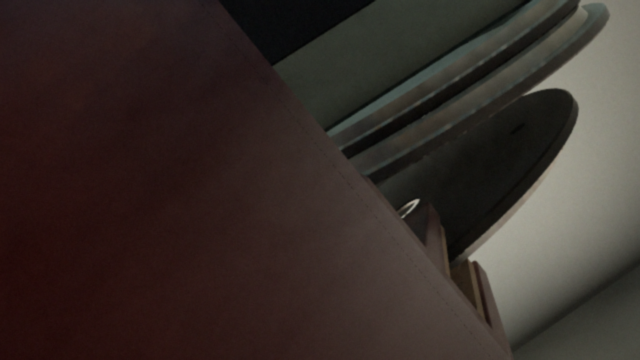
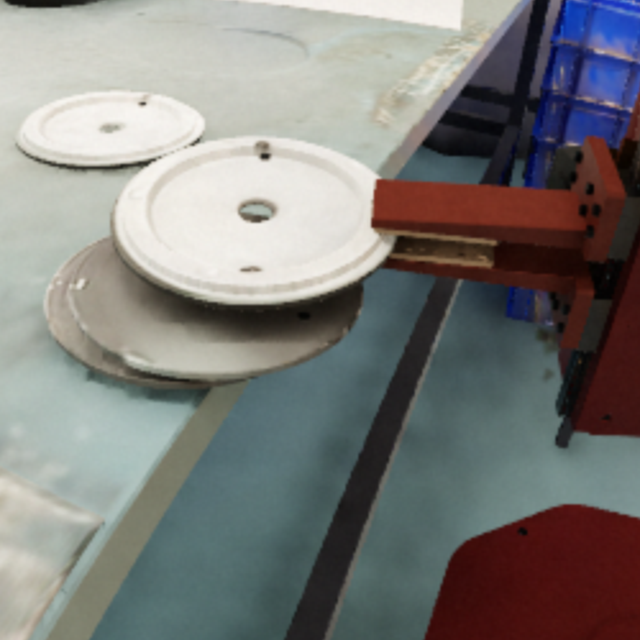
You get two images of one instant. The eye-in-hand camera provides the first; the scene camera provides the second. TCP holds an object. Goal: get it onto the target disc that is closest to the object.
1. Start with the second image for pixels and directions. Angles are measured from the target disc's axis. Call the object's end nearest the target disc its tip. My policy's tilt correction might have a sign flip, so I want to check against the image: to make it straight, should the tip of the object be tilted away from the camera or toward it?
The tip should be tilted toward the camera.
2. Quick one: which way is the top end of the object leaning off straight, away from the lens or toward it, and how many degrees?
Toward the lens, 7°
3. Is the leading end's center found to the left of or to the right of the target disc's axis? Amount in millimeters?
12.2 mm right
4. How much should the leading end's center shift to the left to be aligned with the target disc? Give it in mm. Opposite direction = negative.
+12.2
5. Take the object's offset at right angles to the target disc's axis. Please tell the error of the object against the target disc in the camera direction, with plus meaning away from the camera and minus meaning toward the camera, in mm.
+14.4 mm
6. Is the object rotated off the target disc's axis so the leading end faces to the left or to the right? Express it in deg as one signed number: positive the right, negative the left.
+2
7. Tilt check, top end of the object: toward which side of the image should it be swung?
Right
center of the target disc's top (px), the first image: [427, 118]
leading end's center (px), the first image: [400, 212]
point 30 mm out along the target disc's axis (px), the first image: [489, 220]
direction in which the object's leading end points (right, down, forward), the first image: [-0.63, -0.77, -0.12]
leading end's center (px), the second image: [255, 215]
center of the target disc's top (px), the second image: [216, 278]
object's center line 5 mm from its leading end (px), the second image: [255, 202]
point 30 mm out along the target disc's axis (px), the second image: [217, 190]
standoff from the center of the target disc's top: 14.9 mm
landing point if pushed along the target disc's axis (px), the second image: [254, 255]
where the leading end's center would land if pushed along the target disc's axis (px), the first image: [367, 160]
